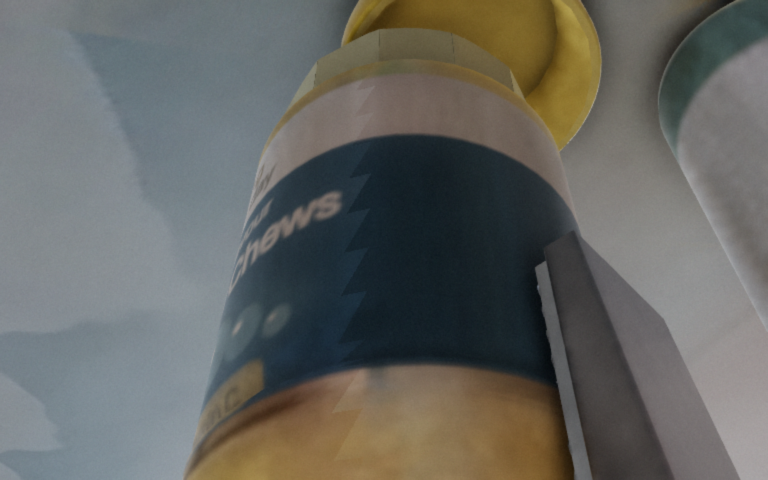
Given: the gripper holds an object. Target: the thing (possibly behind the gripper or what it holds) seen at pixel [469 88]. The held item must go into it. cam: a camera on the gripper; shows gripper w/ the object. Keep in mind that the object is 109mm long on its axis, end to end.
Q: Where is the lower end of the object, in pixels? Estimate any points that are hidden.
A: [407, 137]
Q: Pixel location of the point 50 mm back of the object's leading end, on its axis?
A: [411, 299]
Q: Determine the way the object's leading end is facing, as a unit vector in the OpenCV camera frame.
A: [0.01, -0.66, 0.75]
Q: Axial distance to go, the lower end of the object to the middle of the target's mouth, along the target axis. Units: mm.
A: 12.8 mm
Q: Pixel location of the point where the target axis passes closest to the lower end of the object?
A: [476, 119]
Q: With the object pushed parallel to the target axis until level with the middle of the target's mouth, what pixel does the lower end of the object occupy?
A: [404, 105]
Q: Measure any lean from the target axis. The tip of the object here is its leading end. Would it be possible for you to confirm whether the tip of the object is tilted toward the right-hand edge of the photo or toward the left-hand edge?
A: It is tilted toward the right-hand edge.
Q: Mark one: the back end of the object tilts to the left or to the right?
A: left
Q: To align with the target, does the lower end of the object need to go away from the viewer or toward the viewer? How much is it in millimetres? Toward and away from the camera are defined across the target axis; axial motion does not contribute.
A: Toward, 1.4 mm
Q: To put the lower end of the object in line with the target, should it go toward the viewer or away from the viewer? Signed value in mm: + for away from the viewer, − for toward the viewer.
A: -1.4
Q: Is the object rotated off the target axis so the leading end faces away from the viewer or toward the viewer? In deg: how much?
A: Away, 1 degree
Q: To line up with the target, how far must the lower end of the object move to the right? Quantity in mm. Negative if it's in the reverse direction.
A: 15.3
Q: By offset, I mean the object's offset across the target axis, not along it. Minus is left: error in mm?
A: -15.3 mm
